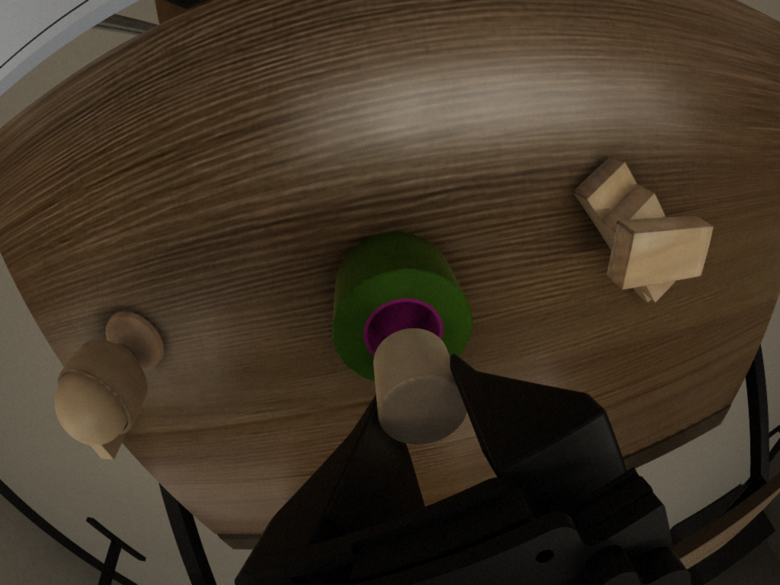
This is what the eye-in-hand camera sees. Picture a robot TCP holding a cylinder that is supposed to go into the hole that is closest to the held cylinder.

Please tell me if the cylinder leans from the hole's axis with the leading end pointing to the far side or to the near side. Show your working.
If it were straight, the cylinder would be seen about 41° from end-on
It's seen about 35° from end-on
Its tail end leans 41 - 35 = 6° to the near side, so its leading end points to the far side
Answer: Far side
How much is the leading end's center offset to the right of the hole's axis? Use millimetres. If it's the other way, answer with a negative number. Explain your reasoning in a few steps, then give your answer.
Leading end at (411, 361), hole at (403, 333)
Gap along the axis ≈ 17.4 mm
Pushed straight in, it lands at (405, 334)
Its miss has a component of 1.5 px right
Scale that way ≈ 2.38 px/mm
Offset = 1.5 / 2.38 = 0.6 mm
Answer: 0.6
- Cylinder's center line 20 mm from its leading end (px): (418, 393)
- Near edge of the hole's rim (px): (397, 302)
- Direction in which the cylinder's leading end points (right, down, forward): [-0.08, -0.40, 0.91]
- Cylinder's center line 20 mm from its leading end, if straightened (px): (419, 398)
